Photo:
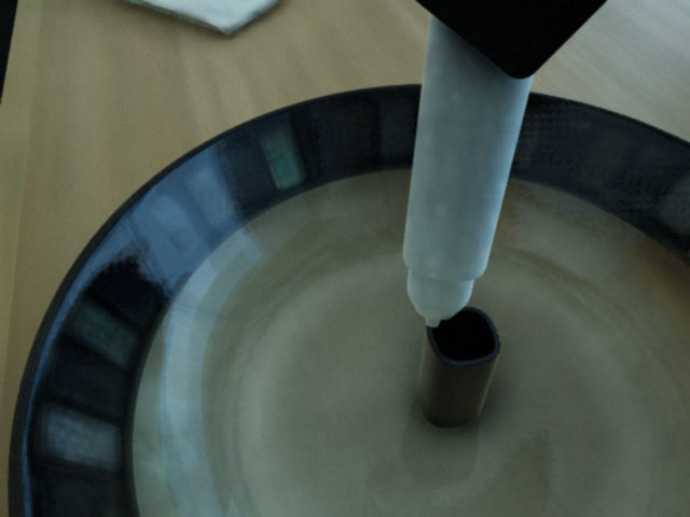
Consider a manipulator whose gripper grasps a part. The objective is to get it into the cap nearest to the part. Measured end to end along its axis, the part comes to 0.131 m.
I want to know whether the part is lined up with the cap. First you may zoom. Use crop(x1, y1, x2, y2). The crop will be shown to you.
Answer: crop(330, 210, 550, 430)
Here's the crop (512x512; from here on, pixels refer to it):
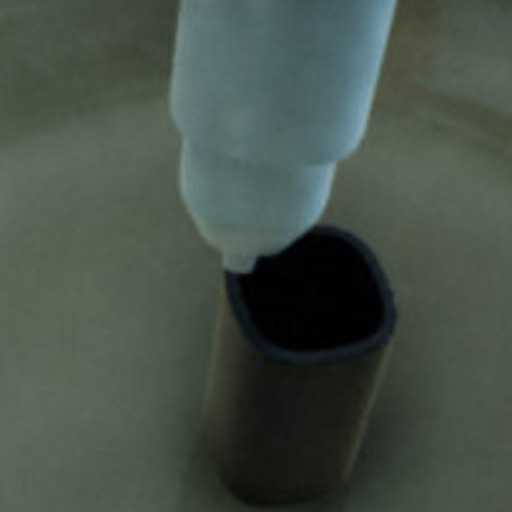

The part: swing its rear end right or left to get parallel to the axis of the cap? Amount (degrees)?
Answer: Left, 1°

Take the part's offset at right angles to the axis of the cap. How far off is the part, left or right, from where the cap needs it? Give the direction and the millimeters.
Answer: 8.0 mm left

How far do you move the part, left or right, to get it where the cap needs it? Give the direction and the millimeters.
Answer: 8.0 mm right

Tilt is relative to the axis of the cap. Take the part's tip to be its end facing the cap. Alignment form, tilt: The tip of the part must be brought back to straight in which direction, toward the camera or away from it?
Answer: The tip must be brought back 5° away from the camera.

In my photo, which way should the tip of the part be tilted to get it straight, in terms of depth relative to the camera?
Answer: Away from the camera

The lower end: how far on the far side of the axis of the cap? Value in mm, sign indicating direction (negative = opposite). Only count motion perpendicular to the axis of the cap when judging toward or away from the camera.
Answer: -2.3
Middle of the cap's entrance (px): (309, 291)
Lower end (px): (238, 265)
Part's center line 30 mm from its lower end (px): (274, 56)
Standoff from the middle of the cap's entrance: 5.3 mm
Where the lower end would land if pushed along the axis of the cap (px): (234, 293)
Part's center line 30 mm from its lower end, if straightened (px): (266, 74)
